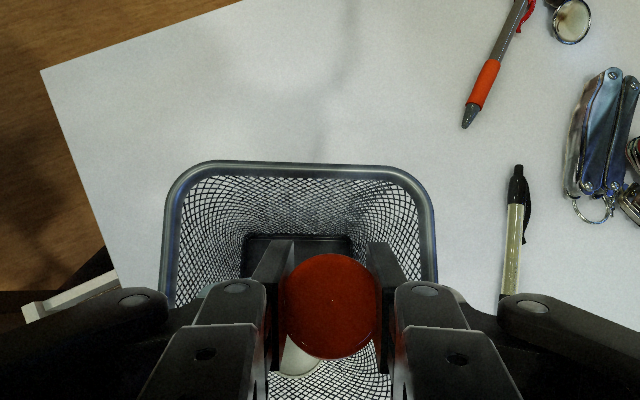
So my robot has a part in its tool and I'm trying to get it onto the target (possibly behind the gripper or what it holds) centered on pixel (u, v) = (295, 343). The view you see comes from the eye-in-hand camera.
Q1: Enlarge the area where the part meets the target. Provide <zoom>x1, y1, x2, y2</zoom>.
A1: <zoom>220, 150, 470, 400</zoom>
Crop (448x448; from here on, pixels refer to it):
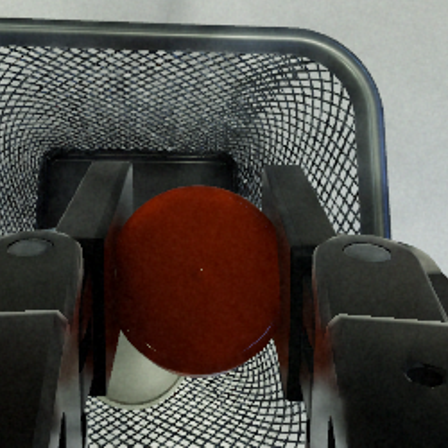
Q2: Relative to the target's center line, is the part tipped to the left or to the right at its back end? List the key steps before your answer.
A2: Leading end at [197, 294]
20 mm back along its center line: [198, 278]
If it were straight, that would be at [212, 306]
The difference has a component of 12.8 px to the left
At about 6.74 px/mm, that's 12.8 / 6.74 = 1.9 mm
Its back end leans asin(1.9 / 20) = 5° that way, so its leading end points to the right
Final answer: Left
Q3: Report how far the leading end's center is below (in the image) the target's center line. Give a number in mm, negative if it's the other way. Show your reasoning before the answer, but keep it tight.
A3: Leading end at [197, 294], target at [134, 347]
Gap along the axis ≈ 20.9 mm
Pushed straight on, it lands at [186, 285]
Its miss has a component of 61.6 px toward the top of the picture
Scale that way ≈ 5.17 px/mm
Offset = 61.6 / 5.17 = 11.9 mm
Final answer: -11.9
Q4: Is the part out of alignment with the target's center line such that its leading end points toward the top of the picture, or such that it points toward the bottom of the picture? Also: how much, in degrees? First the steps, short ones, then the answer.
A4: Leading end at [197, 294]
20 mm back along its center line: [198, 278]
If it were straight, that would be at [212, 306]
The difference has a component of 28.2 px toward the top of the picture
At about 7.05 px/mm, that's 28.2 / 7.05 = 4.0 mm
Its back end leans asin(4.0 / 20) = 12° that way, so its leading end points toward the bottom of the picture
Final answer: Down, 12°
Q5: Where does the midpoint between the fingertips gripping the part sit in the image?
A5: [198, 220]
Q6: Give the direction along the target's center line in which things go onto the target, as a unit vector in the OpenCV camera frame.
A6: [-0.08, 0.20, 0.98]
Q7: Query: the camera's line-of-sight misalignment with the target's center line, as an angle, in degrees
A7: 9°
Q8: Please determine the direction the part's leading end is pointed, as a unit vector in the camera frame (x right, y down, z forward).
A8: [0.02, 0.39, 0.92]
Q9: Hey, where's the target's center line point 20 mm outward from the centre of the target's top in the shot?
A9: [136, 366]
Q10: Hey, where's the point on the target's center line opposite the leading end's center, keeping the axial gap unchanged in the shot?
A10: [136, 367]
